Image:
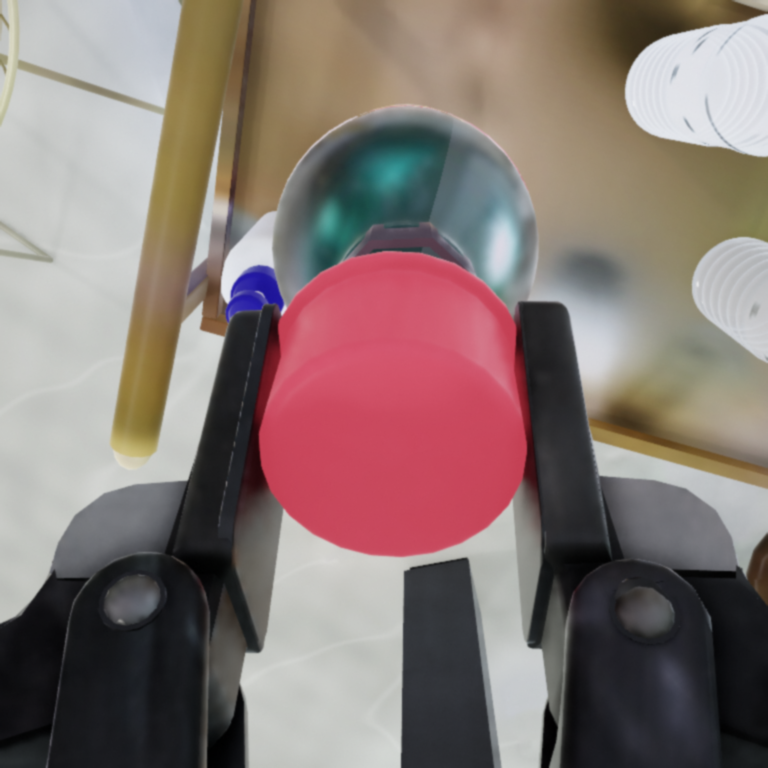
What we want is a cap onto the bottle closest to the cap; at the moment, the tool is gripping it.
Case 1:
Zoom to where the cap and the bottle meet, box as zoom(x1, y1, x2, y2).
zoom(190, 160, 580, 550)
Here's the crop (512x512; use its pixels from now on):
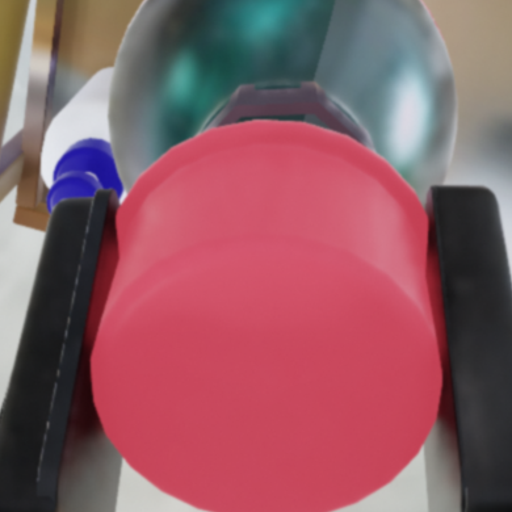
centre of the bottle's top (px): x=282, y=201
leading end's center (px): x=271, y=270
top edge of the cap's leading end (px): x=271, y=116
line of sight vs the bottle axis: 15°
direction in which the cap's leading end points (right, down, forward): [0.04, -0.53, 0.84]

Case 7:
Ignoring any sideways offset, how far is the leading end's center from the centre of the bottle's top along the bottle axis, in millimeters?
Can't tell exactly from nearly end-on: probably 18 to 32 mm. A side view would help.
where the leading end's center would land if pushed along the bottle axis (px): x=276, y=201

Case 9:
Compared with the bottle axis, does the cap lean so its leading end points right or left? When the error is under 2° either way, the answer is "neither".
neither

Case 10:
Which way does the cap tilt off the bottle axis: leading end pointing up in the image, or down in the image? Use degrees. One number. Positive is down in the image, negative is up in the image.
-12

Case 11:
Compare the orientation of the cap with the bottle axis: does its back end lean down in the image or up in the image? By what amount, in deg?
down, 12°

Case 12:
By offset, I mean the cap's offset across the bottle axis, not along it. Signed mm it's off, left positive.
0.7 mm

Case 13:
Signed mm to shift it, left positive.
-0.7 mm
